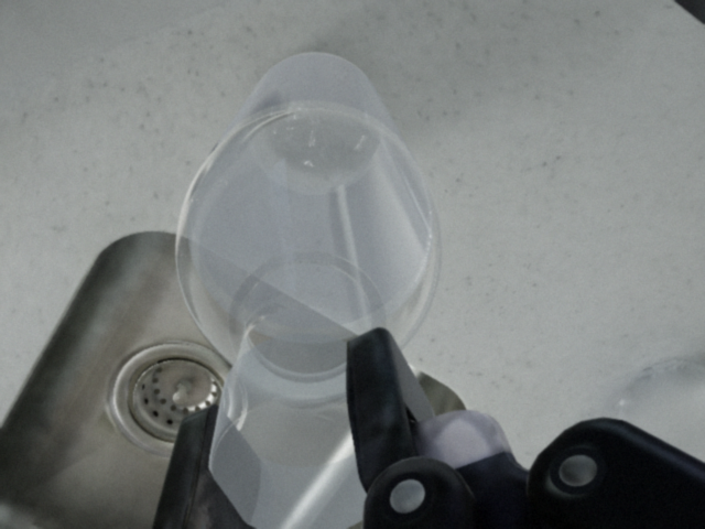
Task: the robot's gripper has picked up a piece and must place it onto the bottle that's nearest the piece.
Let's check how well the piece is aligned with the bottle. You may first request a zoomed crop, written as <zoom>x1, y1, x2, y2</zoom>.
<zoom>90, 129, 490, 529</zoom>
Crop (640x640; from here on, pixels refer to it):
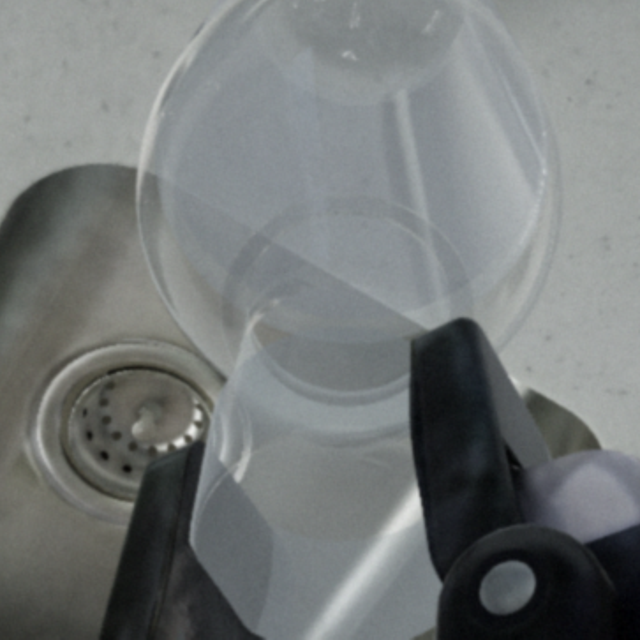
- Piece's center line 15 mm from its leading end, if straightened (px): (339, 517)
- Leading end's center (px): (342, 439)
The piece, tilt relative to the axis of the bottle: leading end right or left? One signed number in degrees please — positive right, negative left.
-1
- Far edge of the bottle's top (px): (343, 431)
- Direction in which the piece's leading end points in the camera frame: [-0.04, -0.44, 0.90]
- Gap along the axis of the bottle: 23.2 mm
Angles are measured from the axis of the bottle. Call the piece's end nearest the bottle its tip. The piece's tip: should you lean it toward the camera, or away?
away
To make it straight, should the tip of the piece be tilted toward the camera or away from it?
The tip should be tilted 6° away from the camera.
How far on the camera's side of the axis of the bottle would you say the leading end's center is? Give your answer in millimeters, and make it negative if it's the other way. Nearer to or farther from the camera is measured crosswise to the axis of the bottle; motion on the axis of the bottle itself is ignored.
-3.8
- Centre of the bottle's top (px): (348, 319)
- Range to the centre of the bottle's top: 15.3 cm
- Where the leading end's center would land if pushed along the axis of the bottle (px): (346, 345)
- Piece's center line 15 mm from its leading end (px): (340, 530)
